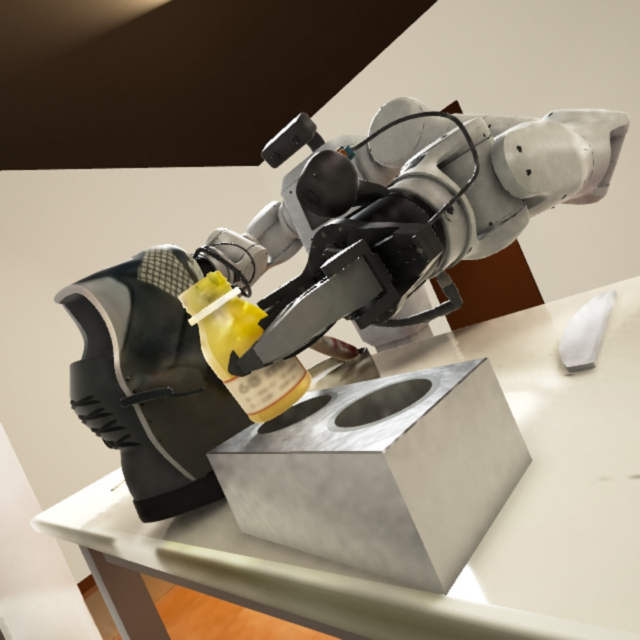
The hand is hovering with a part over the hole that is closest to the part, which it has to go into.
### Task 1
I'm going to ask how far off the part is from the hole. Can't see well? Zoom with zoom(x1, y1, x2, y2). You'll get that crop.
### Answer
zoom(140, 170, 450, 480)
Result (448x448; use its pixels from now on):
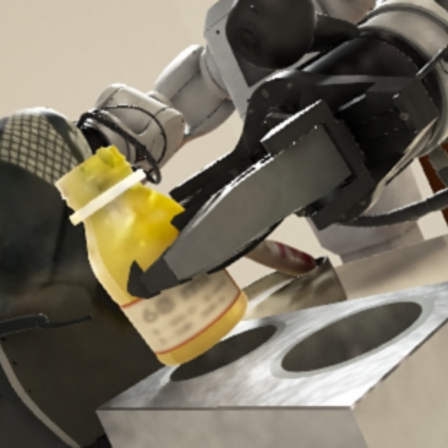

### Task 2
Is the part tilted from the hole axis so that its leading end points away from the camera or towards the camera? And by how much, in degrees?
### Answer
away, 6°

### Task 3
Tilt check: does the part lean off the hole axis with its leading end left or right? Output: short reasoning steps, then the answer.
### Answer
Leading end at [208, 334]
50 mm back along its center line: [133, 230]
If it were straight, that would be at [156, 217]
The difference has a component of 25.9 px left
At about 2.64 px/mm, that's 25.9 / 2.64 = 9.8 mm
Its rear end leans asin(9.8 / 50) = 11° that way, so its leading end points right
Final answer: right

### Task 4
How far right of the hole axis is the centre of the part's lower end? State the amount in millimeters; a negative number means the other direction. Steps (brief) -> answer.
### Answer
Leading end at [208, 334], hole at [223, 351]
Gap along the axis ≈ 9.2 mm
Pushed straight in, it lands at [218, 355]
Its miss has a component of 6.6 px left
Scale that way ≈ 2.57 px/mm
Offset = 6.6 / 2.57 = 2.6 mm
Final answer: -2.6
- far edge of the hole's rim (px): [218, 341]
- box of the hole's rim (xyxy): [169, 325, 276, 381]
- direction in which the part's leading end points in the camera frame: [0.56, 0.81, 0.16]
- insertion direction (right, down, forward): [0.41, 0.91, 0.03]
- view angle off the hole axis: 78°
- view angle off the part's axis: 74°
